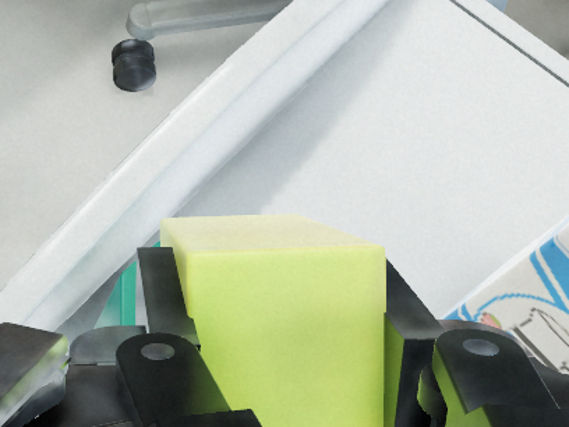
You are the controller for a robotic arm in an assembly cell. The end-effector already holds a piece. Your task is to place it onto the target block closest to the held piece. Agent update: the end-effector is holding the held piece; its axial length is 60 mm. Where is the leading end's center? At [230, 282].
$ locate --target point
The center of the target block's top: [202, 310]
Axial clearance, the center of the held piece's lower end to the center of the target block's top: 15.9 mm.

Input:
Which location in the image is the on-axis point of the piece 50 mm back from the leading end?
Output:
[275, 330]

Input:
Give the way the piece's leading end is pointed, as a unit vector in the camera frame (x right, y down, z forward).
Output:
[0.03, -0.07, 1.00]

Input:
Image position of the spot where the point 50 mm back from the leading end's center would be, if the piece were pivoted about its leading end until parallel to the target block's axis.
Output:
[320, 164]

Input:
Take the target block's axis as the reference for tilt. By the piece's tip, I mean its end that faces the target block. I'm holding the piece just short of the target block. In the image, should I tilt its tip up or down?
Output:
Down

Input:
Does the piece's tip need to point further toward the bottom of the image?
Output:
Yes

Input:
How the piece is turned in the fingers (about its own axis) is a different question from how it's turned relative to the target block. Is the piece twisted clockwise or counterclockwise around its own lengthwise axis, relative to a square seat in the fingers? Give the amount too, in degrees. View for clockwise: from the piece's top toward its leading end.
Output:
Counterclockwise, 1.1°

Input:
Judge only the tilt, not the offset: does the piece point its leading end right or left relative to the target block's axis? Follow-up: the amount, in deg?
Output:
Right, 8.9°
